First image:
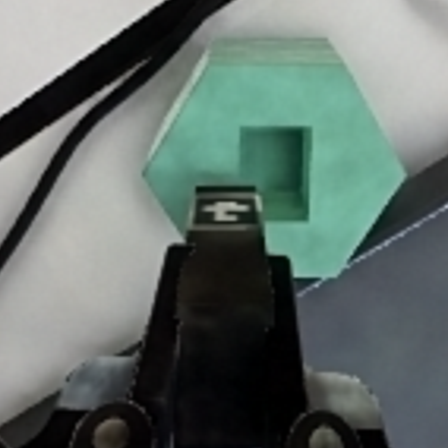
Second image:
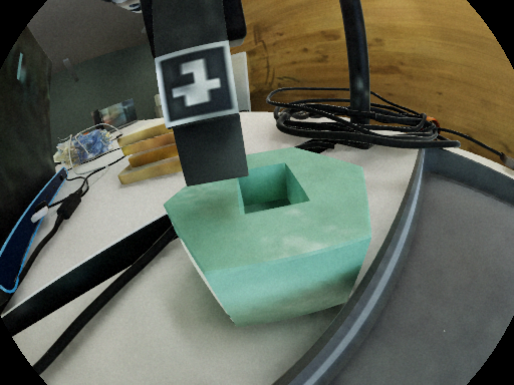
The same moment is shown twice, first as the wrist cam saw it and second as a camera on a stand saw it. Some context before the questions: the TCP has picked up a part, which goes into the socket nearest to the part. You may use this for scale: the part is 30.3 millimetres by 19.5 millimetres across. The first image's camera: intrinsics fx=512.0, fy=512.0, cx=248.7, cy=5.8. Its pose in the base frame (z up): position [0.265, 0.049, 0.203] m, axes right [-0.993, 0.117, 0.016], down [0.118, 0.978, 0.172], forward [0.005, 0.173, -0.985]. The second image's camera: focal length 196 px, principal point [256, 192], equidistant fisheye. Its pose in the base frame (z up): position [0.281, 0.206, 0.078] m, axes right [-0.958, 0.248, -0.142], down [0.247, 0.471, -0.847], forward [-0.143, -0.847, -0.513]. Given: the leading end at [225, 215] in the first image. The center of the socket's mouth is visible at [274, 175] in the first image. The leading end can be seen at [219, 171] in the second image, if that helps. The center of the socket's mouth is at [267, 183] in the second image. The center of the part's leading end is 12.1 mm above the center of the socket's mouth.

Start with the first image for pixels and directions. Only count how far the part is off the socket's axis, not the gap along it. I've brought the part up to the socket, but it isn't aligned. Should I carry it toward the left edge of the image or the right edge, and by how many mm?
The right edge, 16.8 mm

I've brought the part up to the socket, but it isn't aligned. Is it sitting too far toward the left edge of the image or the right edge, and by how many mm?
The left edge, 16.8 mm

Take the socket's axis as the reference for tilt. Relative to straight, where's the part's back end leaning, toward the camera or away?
It's leaning toward the camera.

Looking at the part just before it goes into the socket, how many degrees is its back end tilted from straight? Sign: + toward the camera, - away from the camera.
+6°

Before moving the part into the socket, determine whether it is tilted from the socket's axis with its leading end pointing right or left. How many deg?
Left, 2°

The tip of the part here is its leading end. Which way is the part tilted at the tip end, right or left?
Left

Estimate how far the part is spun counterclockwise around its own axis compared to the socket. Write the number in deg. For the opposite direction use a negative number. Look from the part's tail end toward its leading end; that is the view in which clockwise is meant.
-1

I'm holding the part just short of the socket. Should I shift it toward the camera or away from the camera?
I should shift it toward the camera.

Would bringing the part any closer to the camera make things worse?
No

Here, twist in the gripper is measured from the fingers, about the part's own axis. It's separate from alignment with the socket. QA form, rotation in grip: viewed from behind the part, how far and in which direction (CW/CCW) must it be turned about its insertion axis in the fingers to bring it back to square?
3° CW

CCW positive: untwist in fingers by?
-3°
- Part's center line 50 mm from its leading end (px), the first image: [224, 319]
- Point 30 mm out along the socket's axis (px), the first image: [281, 227]
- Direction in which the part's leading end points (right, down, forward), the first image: [-0.04, -0.06, 1.00]
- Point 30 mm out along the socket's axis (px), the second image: [256, 109]
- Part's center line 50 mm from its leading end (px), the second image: [196, 30]
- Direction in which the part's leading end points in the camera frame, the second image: [0.13, 0.90, 0.41]
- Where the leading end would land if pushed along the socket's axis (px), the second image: [227, 200]
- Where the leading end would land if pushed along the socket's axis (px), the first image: [226, 195]

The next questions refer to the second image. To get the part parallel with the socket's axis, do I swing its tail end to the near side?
Yes
